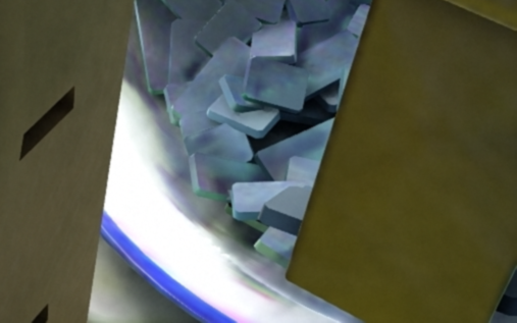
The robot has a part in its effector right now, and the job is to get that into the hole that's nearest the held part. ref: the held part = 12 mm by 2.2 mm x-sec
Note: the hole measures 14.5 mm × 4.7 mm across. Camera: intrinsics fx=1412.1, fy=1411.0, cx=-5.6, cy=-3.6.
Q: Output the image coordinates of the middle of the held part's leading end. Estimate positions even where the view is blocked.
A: (272, 201)
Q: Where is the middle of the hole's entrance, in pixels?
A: (48, 121)
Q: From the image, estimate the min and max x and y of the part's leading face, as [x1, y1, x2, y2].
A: [255, 183, 289, 219]
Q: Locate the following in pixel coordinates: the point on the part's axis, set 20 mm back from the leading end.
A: (417, 253)
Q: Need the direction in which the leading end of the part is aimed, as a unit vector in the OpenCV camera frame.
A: [-0.83, -0.27, 0.49]
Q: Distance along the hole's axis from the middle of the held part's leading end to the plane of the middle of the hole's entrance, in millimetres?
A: 33 mm
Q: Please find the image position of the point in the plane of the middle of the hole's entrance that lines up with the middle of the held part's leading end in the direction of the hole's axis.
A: (67, 103)
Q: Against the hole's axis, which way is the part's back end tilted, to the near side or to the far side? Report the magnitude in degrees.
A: 5° to the near side
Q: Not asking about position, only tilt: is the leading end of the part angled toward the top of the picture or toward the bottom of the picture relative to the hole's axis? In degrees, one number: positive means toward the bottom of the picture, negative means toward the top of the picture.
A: 5
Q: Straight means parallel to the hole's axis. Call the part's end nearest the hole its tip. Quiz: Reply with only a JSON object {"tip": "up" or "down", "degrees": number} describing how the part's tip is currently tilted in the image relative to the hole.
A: {"tip": "down", "degrees": 5}
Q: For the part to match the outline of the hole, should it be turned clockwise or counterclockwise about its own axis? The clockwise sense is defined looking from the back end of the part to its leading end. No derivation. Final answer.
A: counterclockwise
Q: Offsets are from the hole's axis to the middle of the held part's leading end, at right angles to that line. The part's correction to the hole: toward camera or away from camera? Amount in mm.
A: Toward camera, 4 mm.
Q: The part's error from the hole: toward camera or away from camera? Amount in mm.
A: Away from camera, 4 mm.
